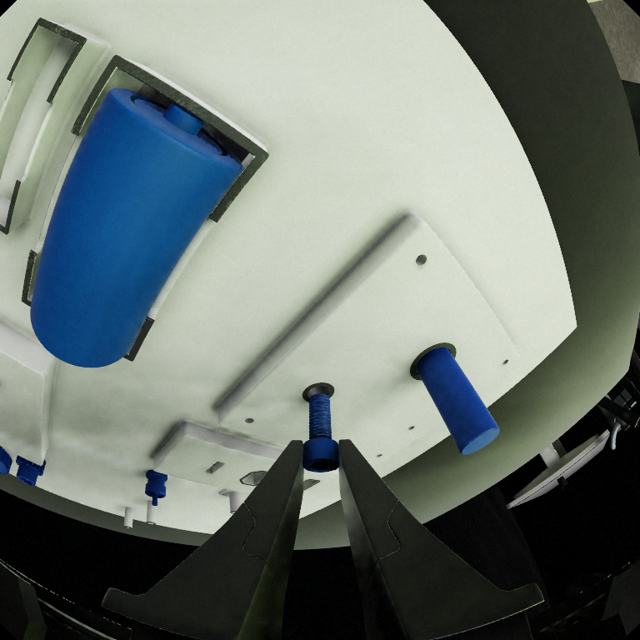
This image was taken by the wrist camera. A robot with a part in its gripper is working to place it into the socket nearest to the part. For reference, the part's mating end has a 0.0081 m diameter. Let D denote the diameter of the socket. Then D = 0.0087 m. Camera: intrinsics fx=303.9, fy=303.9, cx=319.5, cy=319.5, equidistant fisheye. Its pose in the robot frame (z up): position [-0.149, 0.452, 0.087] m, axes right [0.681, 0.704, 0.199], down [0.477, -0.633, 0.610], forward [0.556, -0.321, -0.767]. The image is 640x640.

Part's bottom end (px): x=319, y=399

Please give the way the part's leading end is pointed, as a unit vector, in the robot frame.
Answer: [0.12, 0.14, -0.98]

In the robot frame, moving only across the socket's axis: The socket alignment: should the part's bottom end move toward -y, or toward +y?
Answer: +y

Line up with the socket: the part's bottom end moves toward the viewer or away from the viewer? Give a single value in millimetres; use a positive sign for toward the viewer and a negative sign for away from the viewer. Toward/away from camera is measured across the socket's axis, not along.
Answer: +2

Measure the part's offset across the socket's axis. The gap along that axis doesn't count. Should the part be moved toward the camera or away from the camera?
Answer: toward the camera
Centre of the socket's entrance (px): x=318, y=393
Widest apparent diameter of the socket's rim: 23 px
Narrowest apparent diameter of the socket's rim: 13 px
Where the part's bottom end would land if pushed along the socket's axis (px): x=318, y=395

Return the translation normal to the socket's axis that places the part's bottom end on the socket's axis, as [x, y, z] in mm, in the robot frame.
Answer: [-1.3, 1.2, 0.0]
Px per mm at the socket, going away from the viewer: 1.5
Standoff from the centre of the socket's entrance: 2 mm
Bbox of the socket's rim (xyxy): [307, 385, 329, 400]

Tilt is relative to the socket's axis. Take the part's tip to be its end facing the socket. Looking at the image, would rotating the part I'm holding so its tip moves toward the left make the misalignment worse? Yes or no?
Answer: No

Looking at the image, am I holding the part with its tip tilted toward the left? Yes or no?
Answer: No
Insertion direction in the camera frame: [-0.20, -0.61, 0.77]
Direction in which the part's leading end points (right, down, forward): [-0.02, -0.63, 0.78]
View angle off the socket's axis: 53°
